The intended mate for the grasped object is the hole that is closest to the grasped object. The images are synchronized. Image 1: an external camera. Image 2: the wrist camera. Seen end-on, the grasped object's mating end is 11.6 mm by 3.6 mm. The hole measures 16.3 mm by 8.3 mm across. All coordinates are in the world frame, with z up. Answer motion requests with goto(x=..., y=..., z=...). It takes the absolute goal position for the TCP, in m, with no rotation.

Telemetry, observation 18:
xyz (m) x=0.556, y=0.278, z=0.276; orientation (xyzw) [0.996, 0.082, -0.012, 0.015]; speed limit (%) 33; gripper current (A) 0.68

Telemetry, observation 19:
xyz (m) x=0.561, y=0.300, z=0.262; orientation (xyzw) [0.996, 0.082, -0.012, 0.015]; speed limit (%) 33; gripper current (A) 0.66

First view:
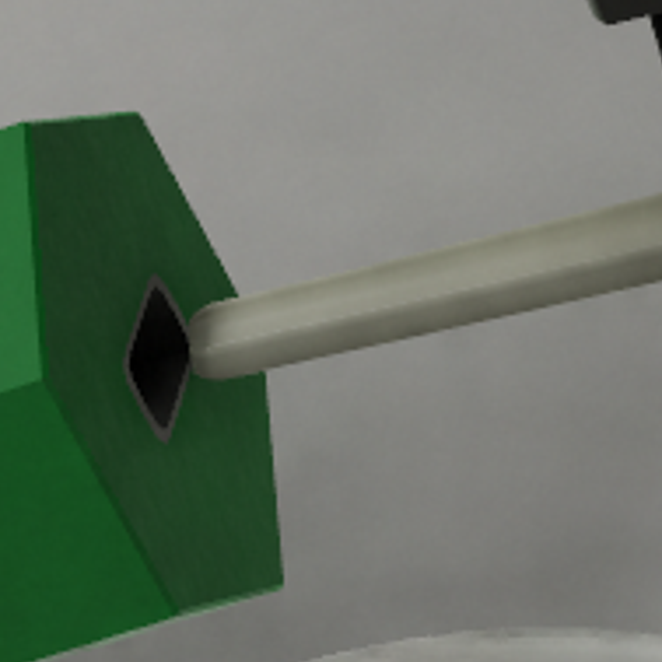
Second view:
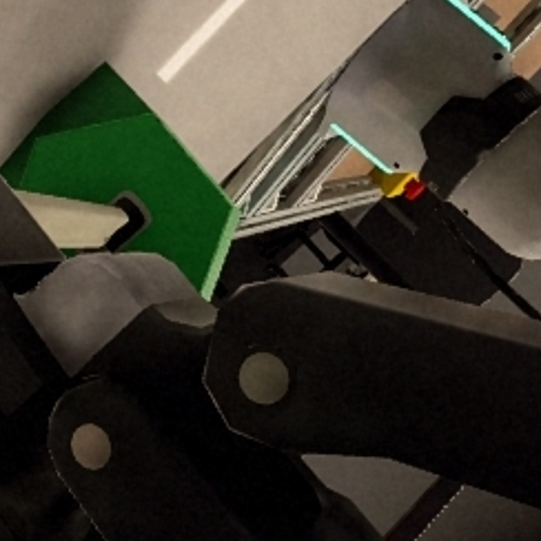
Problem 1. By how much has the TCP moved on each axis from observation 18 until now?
x=0.005, y=0.022, z=-0.014

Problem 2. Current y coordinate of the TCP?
0.300
